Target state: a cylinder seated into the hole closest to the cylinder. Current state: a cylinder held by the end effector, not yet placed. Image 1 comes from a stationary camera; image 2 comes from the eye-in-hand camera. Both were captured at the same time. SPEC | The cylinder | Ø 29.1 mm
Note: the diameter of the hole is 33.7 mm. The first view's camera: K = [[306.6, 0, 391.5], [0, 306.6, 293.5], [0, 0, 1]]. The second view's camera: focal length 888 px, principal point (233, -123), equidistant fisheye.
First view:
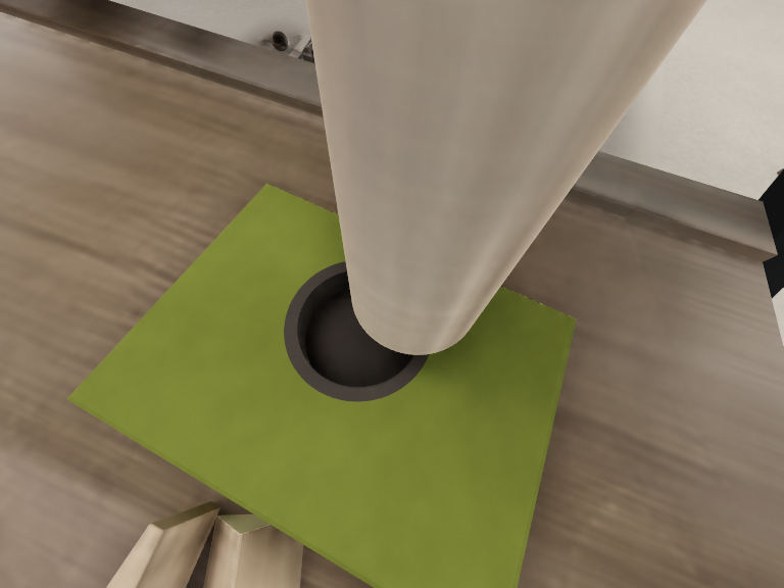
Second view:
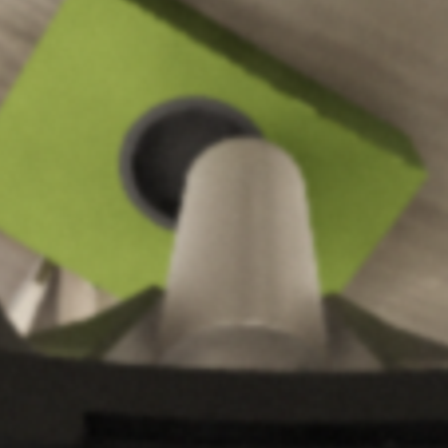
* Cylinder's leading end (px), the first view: (414, 294)
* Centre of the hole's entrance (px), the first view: (360, 323)
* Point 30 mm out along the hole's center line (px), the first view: (356, 267)
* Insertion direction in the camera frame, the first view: [-0.07, 0.43, 0.90]
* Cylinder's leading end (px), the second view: (244, 191)
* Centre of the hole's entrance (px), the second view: (195, 167)
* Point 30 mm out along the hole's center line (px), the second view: (189, 218)
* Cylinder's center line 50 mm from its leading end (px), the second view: (242, 286)
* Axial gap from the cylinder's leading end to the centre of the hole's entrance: 15.8 mm
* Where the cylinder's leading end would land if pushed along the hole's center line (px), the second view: (244, 166)
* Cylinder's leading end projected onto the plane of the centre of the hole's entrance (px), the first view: (407, 318)
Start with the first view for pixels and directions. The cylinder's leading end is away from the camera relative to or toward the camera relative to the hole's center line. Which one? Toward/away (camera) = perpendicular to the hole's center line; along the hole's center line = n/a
Away
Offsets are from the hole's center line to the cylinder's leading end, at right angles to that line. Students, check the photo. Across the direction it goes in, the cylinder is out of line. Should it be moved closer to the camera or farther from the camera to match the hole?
Closer
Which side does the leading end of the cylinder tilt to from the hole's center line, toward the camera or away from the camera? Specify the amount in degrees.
Toward, 2.6°
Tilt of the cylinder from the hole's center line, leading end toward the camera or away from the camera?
Toward
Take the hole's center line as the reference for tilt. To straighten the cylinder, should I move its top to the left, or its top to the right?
Top to the right
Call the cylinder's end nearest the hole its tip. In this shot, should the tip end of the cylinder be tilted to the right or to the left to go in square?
It should be tilted to the left.
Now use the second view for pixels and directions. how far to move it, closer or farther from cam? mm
farther, 1.0 mm
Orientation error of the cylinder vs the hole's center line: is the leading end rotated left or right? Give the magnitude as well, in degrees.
Right, 1.1°
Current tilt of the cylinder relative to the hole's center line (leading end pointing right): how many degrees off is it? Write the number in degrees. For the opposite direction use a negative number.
1.1
